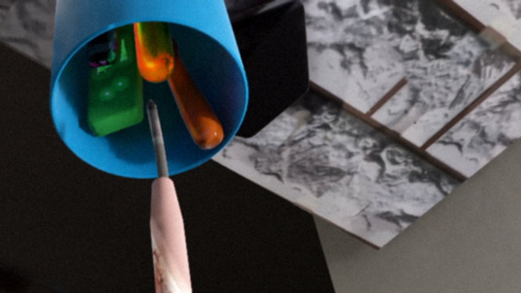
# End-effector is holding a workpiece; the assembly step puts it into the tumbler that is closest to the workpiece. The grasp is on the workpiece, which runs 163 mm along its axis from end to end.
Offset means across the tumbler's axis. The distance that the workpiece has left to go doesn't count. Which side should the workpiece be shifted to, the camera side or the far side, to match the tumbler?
The far side, 4 mm.
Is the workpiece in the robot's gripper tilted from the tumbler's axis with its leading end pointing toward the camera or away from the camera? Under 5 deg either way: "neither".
neither
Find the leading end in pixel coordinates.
(150, 100)
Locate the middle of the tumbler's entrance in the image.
(149, 105)
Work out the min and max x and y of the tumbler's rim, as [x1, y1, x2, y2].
[54, 22, 243, 175]
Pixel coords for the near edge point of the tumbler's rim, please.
(140, 22)
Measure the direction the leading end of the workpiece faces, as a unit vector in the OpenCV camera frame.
[-0.05, -0.71, 0.71]
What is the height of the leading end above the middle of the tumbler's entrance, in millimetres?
2 mm
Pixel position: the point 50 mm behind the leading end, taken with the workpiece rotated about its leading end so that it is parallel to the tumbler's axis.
(159, 182)
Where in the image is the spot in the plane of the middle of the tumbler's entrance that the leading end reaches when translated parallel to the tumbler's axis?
(150, 97)
